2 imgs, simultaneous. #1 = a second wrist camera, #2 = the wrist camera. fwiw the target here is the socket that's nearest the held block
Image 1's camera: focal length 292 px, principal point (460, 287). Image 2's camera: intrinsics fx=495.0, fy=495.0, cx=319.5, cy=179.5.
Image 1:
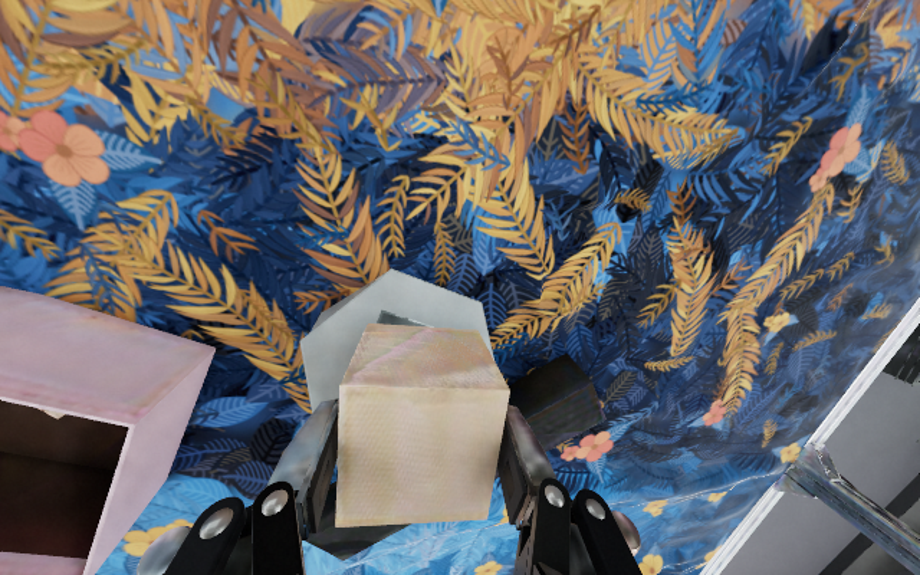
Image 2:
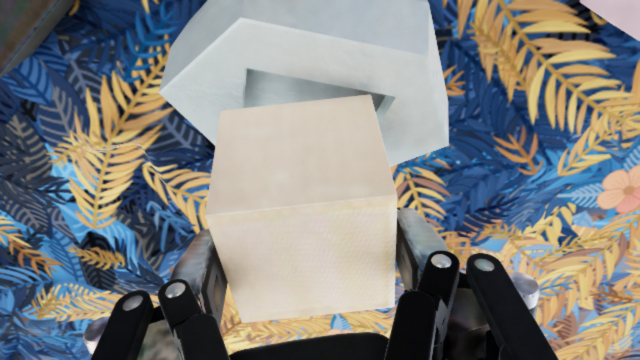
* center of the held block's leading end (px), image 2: (303, 160)
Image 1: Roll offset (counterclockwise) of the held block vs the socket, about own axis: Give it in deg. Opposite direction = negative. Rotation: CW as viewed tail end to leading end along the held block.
+16
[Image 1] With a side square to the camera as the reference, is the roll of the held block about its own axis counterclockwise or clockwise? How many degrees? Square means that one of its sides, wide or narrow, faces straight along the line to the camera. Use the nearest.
6° clockwise
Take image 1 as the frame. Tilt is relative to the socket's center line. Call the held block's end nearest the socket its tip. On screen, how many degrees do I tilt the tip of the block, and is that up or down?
23°, down
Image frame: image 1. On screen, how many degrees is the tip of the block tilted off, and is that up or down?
23°, up
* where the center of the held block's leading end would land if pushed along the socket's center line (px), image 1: (412, 372)
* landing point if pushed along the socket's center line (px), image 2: (308, 121)
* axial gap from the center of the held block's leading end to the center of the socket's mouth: 19.8 mm
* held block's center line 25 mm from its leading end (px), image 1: (420, 404)
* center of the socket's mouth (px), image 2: (309, 121)
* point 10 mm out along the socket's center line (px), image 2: (306, 140)
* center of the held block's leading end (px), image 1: (419, 376)
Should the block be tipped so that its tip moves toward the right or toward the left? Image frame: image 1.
Its tip should move toward the left.
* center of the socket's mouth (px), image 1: (412, 371)
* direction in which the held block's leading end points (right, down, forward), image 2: [-0.06, -0.66, 0.74]
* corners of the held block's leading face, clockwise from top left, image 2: (220, 109), (370, 93), (373, 202), (248, 215)
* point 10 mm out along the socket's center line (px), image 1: (415, 373)
